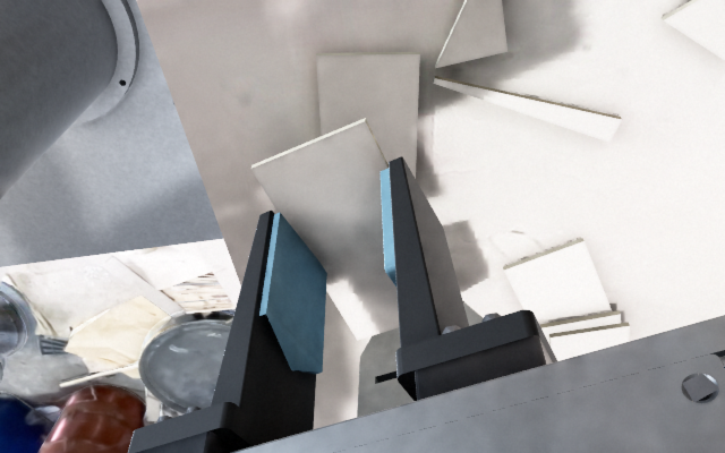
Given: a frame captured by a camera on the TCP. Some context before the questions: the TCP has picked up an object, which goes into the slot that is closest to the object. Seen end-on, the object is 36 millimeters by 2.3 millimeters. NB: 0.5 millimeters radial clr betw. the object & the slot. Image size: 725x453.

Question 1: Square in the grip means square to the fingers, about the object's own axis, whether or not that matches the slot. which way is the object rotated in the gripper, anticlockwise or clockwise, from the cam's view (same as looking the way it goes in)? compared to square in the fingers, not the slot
anticlockwise
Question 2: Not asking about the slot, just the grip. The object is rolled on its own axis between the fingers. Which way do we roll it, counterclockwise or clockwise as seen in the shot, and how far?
Clockwise, 2°
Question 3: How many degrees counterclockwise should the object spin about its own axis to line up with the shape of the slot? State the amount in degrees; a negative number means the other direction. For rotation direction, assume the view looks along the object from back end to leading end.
0
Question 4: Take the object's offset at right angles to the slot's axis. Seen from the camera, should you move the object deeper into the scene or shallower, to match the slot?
Deeper
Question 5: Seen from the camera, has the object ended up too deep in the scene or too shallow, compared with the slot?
Too shallow
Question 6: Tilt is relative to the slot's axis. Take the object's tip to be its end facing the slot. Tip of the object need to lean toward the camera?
No
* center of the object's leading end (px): (406, 322)
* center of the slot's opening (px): (422, 367)
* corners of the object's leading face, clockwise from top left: (357, 335), (456, 304), (457, 309), (357, 340)
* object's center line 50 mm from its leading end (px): (341, 205)
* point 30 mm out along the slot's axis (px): (389, 310)
